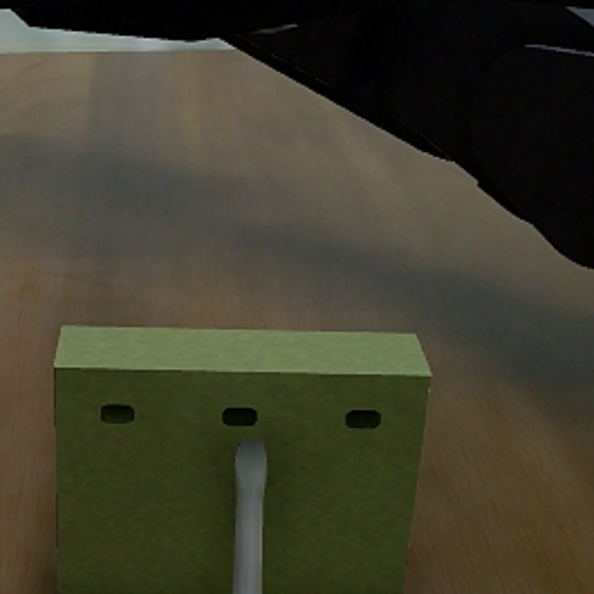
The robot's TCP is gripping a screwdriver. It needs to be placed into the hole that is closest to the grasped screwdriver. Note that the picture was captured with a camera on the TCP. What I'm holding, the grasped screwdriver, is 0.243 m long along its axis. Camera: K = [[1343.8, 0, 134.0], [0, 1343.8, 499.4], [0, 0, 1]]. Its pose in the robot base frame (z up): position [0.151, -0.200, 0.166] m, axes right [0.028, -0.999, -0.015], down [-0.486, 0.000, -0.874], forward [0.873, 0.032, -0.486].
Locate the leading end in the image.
(251, 440)
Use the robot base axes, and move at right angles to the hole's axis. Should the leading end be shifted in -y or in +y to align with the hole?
+y
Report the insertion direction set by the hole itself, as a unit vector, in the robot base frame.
[1.00, 0.00, 0.00]
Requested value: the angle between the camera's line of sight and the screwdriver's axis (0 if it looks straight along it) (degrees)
27
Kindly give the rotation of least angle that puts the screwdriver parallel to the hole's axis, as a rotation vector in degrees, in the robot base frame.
[0, 1, 4]
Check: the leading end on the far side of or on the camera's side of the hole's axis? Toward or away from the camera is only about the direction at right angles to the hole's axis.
Far side
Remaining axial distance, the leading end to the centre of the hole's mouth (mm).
4.6 mm
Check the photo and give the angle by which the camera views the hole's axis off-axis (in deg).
26
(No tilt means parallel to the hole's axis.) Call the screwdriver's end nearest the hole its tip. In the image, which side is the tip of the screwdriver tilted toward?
Right
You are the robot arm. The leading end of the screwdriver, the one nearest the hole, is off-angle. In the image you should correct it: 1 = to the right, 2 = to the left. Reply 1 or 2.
2
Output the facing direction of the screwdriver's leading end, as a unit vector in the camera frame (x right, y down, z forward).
[0.09, -0.49, 0.86]
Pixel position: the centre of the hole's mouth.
(239, 416)
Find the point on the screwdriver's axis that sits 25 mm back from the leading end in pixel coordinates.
(249, 502)
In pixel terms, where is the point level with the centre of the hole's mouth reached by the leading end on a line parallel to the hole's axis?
(250, 430)
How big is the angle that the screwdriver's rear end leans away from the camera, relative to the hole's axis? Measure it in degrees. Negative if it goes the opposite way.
0
